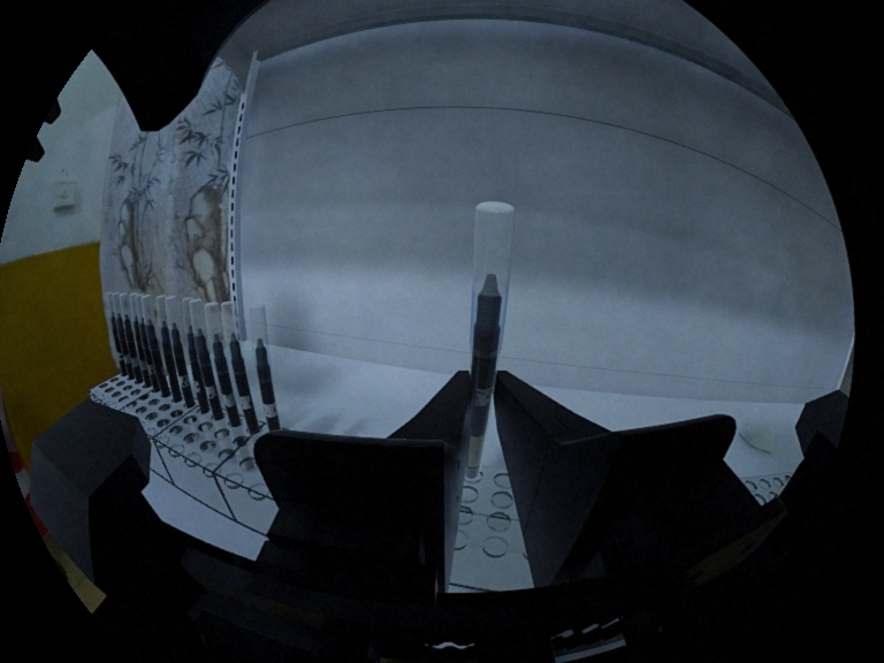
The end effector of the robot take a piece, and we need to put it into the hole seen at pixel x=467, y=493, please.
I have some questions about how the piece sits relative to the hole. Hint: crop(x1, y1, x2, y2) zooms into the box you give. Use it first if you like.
crop(400, 410, 540, 550)
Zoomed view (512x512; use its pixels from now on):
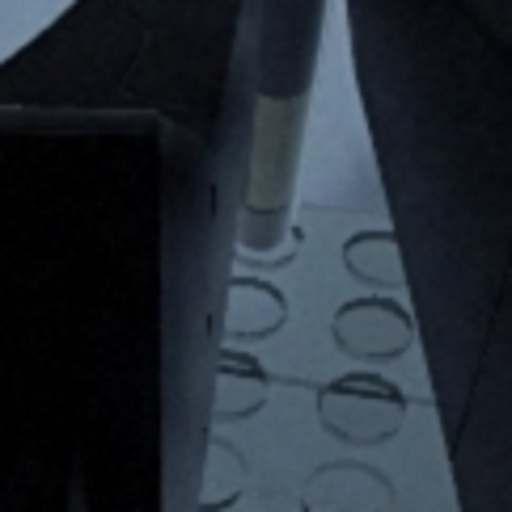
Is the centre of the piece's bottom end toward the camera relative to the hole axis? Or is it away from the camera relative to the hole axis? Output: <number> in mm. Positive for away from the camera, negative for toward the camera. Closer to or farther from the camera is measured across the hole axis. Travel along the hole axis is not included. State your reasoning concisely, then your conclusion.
Lower end at (260, 225), hole at (245, 304)
Gap along the axis ≈ 11.1 mm
Pushed straight in, it lands at (252, 277)
Its miss has a component of 27.6 px away from the camera
Scale that way ≈ 4.72 px/mm
Offset = 27.6 / 4.72 = 5.8 mm
Answer: 5.8
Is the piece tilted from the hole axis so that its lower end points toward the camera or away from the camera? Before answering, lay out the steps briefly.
If it were straight, the piece would be seen about 47° from end-on
It's seen about 27° from end-on
Its top leans 47 - 27 = 20° toward the camera, so its lower end points away from the camera
Answer: Away
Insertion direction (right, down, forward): [-0.05, 0.95, 0.30]
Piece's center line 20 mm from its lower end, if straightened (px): (275, 119)
